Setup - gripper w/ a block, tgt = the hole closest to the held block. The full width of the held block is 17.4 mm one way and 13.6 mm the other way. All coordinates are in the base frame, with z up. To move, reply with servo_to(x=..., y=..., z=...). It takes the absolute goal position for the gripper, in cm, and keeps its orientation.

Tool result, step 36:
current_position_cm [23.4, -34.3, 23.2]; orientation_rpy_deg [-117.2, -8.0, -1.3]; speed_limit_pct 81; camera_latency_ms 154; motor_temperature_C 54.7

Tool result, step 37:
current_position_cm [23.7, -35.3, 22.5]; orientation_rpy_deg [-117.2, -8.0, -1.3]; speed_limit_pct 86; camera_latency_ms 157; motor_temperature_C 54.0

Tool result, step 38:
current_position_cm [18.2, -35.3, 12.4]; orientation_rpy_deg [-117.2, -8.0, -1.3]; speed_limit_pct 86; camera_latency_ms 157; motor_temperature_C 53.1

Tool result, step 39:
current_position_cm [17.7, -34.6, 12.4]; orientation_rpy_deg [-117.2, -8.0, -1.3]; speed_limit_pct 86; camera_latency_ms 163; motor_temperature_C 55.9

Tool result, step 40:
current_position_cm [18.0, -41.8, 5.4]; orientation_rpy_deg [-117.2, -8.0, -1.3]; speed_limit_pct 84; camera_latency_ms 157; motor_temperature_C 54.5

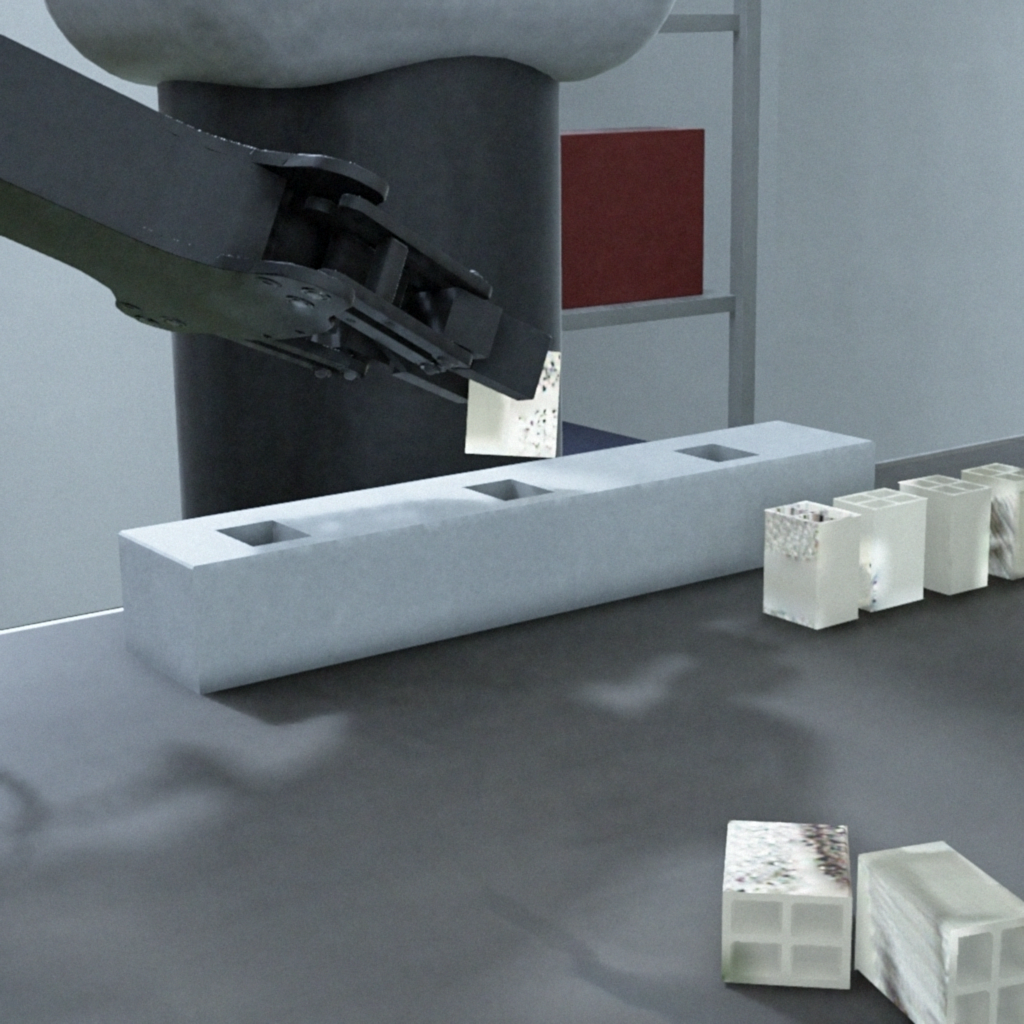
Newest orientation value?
[-117.2, -8.0, -1.3]
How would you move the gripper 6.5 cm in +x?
servo_to(x=24.5, y=-41.8, z=5.4)
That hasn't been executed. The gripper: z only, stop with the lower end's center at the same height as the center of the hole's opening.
servo_to(x=18.0, y=-41.8, z=4.5)
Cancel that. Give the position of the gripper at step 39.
[17.7, -34.6, 12.4]
